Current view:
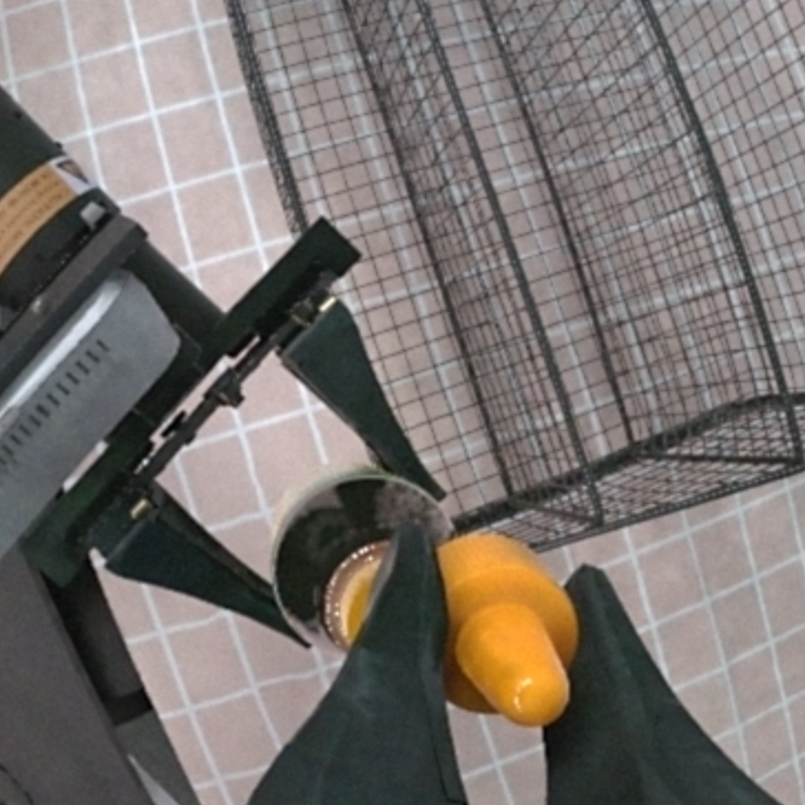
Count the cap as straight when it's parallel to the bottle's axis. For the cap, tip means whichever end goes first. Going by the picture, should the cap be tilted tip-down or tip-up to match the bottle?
tip-down
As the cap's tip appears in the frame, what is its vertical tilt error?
Tip tilted up
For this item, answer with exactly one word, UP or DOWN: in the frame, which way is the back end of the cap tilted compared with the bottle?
DOWN
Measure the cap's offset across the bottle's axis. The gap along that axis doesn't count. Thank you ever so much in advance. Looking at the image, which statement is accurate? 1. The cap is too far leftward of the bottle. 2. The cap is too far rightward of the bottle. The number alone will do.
2
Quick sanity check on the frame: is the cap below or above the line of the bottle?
Above
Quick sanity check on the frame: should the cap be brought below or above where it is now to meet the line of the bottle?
Below
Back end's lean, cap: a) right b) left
b
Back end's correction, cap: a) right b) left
a
